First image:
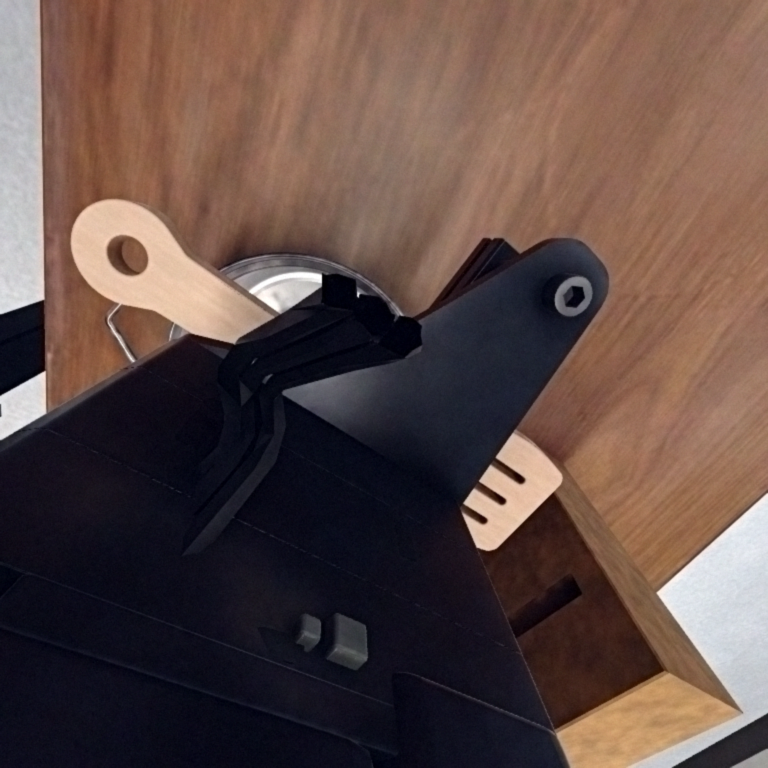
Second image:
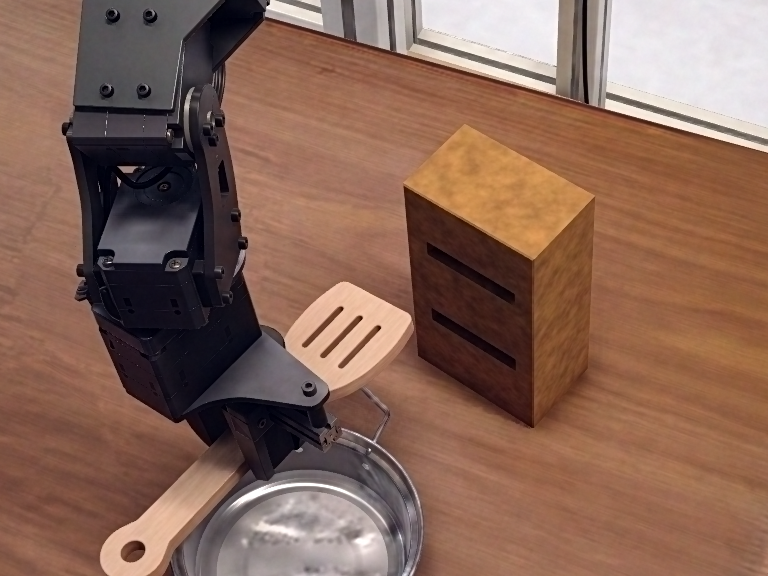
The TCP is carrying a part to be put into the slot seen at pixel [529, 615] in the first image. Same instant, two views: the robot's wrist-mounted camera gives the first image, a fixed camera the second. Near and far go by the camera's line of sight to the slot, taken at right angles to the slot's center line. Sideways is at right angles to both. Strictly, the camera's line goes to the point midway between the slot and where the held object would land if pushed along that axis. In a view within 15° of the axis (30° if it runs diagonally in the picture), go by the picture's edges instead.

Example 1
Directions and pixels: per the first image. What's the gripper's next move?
Twist the part 7 degrees clockwise, as seen from its rear end. Shift the part 30.3 mm toward the bottom of the picture and 2.9 mm further from the camera. Then slide it straight in.

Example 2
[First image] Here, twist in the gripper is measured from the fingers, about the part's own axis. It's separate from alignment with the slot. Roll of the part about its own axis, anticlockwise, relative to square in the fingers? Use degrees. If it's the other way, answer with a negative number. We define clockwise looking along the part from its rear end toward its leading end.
0
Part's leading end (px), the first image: [524, 511]
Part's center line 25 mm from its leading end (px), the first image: [472, 477]
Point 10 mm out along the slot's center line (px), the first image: [510, 605]
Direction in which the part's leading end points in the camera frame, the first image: [0.79, 0.55, 0.27]
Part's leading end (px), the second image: [380, 302]
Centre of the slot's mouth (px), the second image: [470, 273]
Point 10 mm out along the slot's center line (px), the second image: [454, 290]
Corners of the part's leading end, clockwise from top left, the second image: [344, 278], [413, 315], [416, 326], [348, 290]
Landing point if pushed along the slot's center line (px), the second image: [418, 264]
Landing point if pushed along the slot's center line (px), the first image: [568, 540]

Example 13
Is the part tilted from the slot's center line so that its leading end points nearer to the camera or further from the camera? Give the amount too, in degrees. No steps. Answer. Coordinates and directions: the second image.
Nearer, 1 degree

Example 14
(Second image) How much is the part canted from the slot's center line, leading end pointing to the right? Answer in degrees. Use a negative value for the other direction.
-1
